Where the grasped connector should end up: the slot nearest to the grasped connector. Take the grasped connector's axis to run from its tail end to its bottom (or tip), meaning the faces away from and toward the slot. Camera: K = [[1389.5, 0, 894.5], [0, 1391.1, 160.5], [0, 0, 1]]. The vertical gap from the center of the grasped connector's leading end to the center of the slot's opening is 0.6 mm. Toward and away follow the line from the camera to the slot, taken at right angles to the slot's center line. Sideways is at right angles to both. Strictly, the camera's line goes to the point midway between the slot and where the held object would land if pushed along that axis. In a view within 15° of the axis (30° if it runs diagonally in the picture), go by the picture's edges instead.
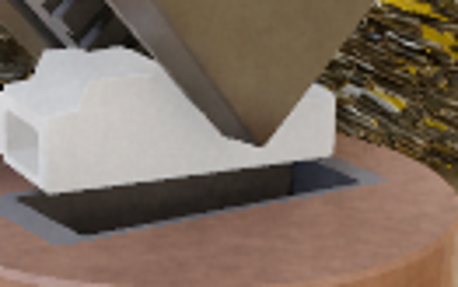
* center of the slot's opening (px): [199, 189]
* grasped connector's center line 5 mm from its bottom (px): [177, 109]
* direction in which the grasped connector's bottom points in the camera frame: [-0.16, 0.95, 0.28]
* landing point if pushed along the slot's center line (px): [176, 165]

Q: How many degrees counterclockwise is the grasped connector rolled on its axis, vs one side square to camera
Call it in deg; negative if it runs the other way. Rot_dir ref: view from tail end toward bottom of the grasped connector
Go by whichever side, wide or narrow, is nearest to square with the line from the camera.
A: 25

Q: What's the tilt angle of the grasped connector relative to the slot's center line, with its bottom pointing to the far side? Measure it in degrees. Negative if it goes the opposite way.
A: 0

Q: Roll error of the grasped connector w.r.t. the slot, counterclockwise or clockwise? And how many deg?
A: clockwise, 7°

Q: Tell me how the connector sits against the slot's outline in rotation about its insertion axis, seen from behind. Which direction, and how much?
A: Clockwise, 7 degrees

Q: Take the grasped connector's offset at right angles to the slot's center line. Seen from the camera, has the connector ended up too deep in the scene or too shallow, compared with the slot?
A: Too deep

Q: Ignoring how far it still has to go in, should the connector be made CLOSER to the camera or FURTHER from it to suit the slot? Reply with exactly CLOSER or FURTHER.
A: CLOSER

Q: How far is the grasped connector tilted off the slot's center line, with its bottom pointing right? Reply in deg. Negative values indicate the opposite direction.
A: 1
